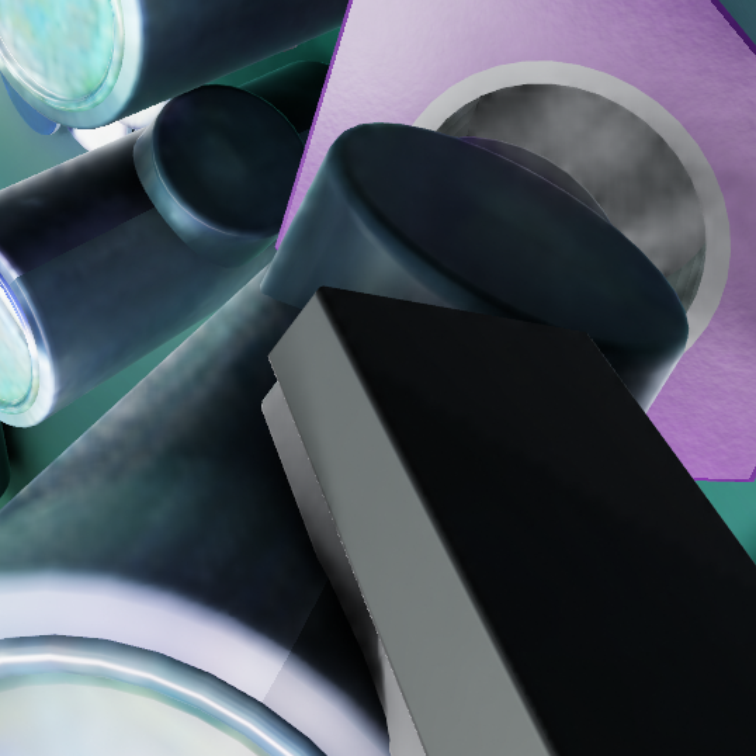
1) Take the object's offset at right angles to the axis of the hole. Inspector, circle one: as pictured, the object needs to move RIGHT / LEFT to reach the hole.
Right
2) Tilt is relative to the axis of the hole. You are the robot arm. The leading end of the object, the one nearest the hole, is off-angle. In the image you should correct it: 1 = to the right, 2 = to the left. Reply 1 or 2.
1
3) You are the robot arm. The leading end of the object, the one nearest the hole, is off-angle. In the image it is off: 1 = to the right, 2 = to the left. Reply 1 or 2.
2
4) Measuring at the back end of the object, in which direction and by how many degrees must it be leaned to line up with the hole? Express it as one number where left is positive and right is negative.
+7°
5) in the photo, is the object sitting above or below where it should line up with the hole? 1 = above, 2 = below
2
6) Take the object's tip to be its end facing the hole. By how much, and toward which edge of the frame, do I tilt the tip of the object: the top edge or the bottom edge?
5° toward the top edge
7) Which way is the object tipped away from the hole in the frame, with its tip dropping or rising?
dropping
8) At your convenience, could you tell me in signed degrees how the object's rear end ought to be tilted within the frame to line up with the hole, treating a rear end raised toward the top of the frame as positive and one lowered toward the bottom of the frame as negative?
-5°
